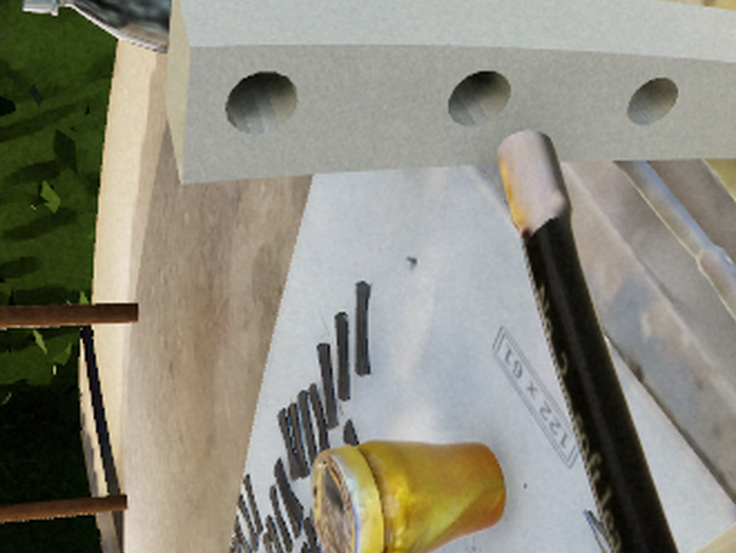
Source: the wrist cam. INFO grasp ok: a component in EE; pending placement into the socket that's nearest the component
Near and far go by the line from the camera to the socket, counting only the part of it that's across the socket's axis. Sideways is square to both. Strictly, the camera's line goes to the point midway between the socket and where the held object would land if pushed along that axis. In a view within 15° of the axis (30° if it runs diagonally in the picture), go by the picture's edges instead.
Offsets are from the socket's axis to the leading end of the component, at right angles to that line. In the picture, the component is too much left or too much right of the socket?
Too much right
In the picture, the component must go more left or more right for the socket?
More left
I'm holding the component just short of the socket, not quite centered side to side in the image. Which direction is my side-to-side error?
Rightward.
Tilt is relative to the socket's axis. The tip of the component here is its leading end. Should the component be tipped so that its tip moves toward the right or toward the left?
Its tip should move toward the left.
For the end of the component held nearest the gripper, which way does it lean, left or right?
left
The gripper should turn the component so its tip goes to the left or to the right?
So the tip goes to the left.
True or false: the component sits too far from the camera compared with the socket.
True
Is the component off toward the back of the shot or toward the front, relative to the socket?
Toward the back
